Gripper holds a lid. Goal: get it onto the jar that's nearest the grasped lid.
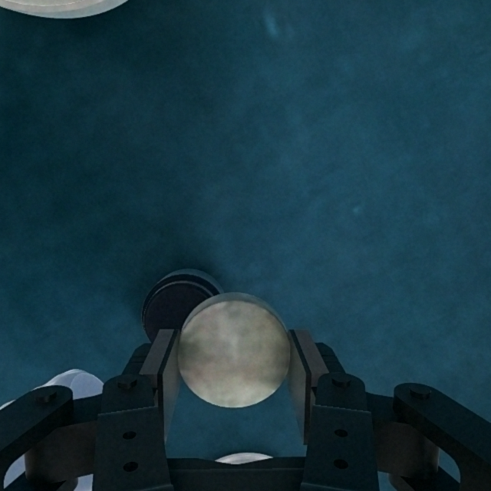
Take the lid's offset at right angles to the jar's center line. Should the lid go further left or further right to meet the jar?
left

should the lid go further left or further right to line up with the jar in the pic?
further left

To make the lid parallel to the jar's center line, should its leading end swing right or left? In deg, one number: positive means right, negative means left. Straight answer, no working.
-1

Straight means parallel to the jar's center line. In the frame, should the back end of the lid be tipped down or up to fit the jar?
up
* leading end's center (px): (234, 343)
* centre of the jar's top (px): (181, 321)
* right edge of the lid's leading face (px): (288, 343)
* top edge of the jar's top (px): (181, 283)
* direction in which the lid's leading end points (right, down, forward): [-0.03, -0.18, 0.98]
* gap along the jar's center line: 35 mm
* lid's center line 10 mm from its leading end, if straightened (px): (234, 352)
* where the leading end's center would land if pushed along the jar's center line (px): (233, 320)
